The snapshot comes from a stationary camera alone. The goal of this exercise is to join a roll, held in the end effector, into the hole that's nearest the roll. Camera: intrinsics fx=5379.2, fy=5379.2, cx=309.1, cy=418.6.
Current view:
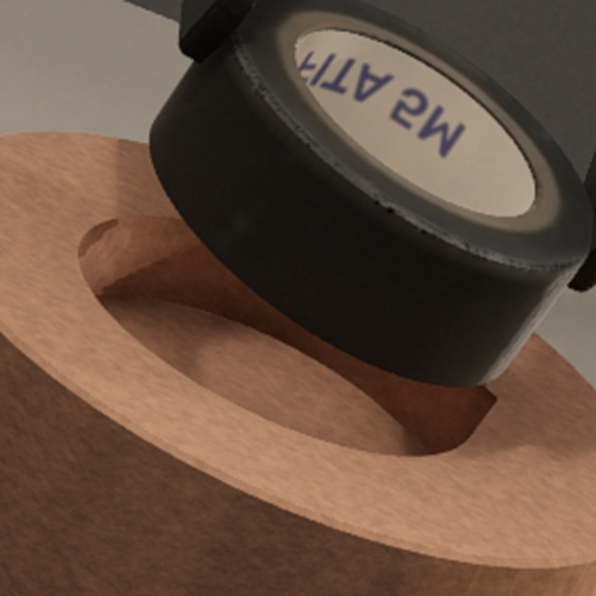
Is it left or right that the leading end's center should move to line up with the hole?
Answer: Left

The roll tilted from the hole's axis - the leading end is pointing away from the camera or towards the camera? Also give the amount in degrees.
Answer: Away, 3°

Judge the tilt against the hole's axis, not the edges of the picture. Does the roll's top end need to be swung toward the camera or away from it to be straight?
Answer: The top end needs to be swung away from the camera.

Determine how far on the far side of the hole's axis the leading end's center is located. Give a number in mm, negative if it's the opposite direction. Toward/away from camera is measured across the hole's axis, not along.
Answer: +3

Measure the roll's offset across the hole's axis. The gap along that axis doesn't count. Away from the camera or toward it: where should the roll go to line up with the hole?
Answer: Toward it
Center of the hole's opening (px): [293, 336]
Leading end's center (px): [346, 245]
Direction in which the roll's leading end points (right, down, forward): [-0.53, 0.74, 0.42]
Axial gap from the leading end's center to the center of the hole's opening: 12 mm
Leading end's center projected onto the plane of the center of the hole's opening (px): [304, 331]
